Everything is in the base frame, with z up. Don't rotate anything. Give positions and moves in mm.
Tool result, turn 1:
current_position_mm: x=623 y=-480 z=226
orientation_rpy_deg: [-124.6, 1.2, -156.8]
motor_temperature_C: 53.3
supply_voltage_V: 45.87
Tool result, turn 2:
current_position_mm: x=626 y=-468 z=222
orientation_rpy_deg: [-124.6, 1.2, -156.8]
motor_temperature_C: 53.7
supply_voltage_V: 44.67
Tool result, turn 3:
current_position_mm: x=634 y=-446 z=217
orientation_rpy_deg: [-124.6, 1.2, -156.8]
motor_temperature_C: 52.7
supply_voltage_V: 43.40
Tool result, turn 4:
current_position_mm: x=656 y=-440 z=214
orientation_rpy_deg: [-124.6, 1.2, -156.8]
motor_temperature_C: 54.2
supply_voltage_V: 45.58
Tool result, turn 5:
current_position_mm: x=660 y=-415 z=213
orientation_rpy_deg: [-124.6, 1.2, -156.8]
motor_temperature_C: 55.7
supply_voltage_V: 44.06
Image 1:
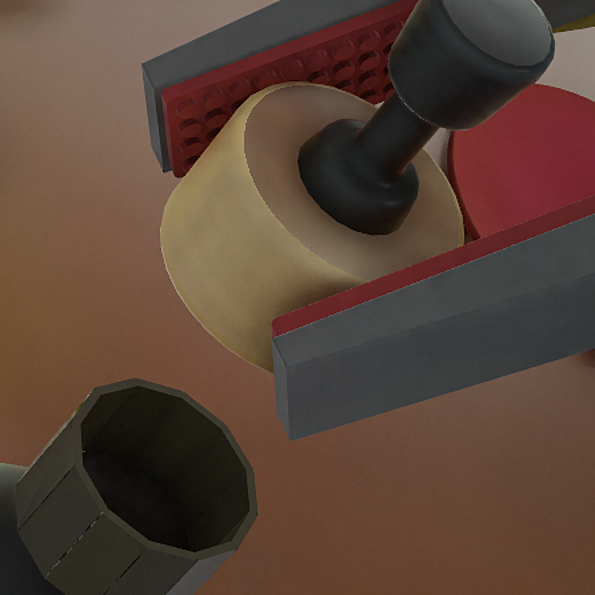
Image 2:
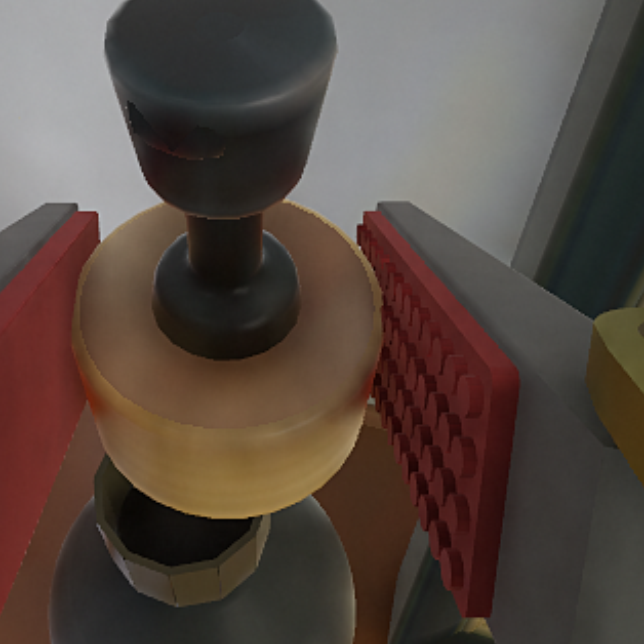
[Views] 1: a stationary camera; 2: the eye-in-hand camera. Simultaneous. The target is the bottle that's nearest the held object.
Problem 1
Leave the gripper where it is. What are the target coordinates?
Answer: x=660 y=-415 z=213
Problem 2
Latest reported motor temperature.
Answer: 55.7 C
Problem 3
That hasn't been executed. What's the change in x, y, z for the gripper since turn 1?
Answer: x=37 y=65 z=-13
